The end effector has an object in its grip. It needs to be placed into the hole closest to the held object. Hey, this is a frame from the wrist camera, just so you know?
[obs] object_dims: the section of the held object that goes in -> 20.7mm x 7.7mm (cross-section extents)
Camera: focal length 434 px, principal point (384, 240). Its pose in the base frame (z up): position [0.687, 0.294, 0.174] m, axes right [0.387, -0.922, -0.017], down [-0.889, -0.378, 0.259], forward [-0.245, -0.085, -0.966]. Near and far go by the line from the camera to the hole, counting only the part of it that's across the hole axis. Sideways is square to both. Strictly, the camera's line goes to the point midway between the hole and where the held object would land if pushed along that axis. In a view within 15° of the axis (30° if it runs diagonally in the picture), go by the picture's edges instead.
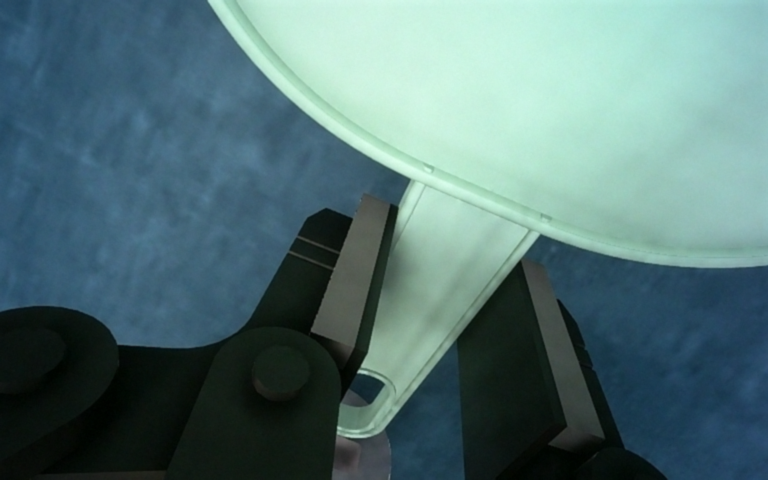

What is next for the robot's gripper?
Move the object 0.6 mm to the left and 3.4 mm toward the viewer. Then push it straight in.
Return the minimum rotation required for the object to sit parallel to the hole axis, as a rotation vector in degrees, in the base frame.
[0, 1, 1]
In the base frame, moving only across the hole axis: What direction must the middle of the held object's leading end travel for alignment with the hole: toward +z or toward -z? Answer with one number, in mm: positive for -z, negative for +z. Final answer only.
-3.0
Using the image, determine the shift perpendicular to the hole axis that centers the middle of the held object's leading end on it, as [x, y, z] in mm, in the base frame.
[-1.1, 1.4, 3.0]
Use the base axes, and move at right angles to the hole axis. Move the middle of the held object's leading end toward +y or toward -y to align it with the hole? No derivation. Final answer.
+y
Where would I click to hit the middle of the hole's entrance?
(321, 446)
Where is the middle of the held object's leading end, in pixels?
(338, 422)
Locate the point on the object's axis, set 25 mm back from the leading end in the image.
(370, 370)
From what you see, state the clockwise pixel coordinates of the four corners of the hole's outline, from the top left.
(288, 417), (362, 444), (355, 476), (277, 448)
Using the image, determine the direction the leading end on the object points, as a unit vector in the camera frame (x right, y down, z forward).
[-0.36, 0.73, 0.58]
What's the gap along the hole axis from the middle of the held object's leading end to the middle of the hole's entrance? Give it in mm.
8.3 mm
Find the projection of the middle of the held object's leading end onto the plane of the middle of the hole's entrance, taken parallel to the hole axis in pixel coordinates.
(329, 437)
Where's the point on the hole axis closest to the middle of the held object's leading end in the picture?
(330, 431)
